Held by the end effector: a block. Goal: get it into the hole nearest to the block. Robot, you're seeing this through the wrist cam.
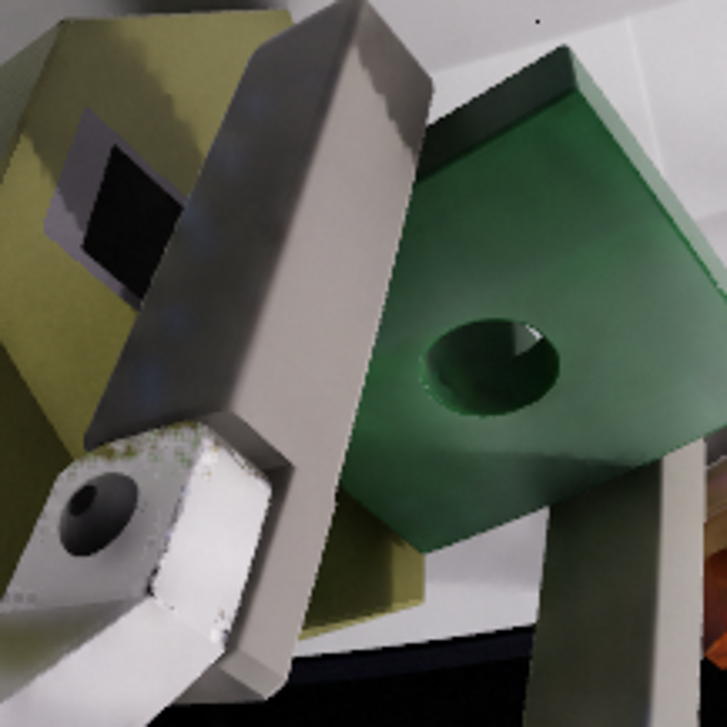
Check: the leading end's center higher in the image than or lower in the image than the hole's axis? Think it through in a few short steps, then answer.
Leading end at (307, 401), hole at (247, 323)
Gap along the axis ≈ 1.9 mm
Pushed straight in, it lands at (297, 406)
Its miss has a component of 96.4 px toward the bottom of the picture
Scale that way ≈ 6.88 px/mm
Offset = 96.4 / 6.88 = 14.0 mm
Answer: Lower
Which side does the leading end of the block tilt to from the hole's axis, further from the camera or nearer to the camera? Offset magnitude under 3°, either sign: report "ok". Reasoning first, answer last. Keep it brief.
If it were straight, the block would be seen about 59° from end-on
It's seen about 60° from end-on
Its rear end leans 60 - 59 = 1° further from the camera, so its leading end points nearer to the camera
Answer: ok
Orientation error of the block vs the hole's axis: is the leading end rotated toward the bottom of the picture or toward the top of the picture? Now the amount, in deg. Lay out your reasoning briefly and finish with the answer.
Leading end at (307, 401)
50 mm back along its center line: (619, 247)
If it were straight, that would be at (618, 250)
The difference has a component of 2.0 px toward the top of the picture
At about 7.76 px/mm, that's 2.0 / 7.76 = 0.3 mm
Its rear end leans asin(0.3 / 50) = 0° that way
Answer: 0°
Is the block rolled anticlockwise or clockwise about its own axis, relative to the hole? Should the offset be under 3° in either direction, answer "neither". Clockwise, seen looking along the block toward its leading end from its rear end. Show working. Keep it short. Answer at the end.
Across its leading end, its midline runs from (169, 270) to (424, 506)
Matched to the hole, that would run from (166, 283) to (424, 493)
So it's rolled about 5° clockwise
Answer: Clockwise
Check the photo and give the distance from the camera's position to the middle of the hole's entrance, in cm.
16.1 cm
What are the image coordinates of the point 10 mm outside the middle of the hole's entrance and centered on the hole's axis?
(302, 295)
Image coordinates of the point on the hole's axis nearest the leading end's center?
(258, 318)
